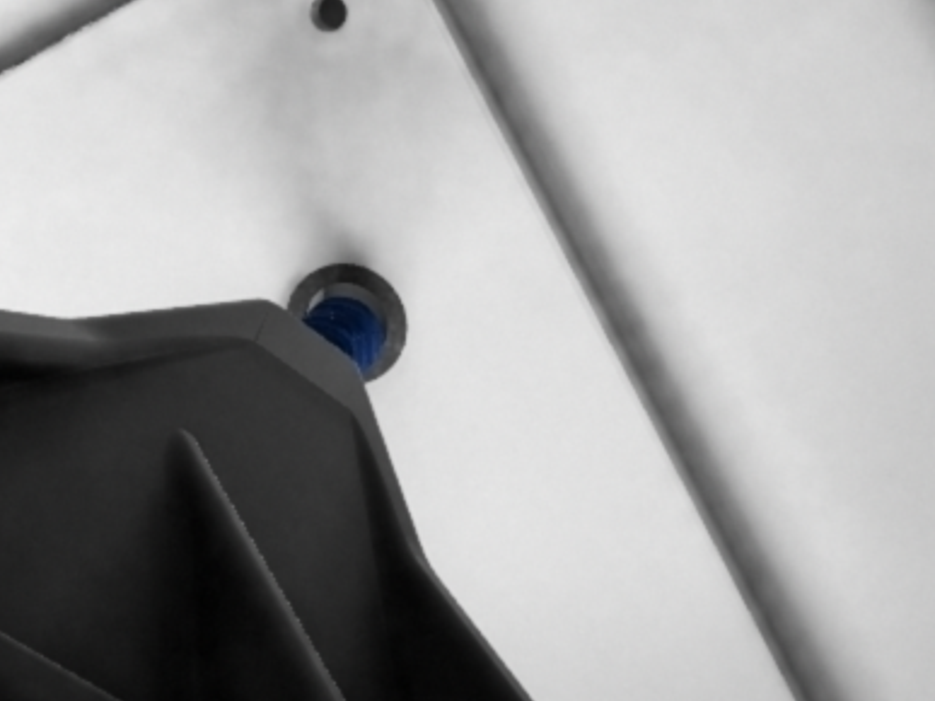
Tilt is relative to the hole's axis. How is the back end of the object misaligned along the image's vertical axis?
Tilted down
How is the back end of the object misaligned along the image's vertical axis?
Tilted down
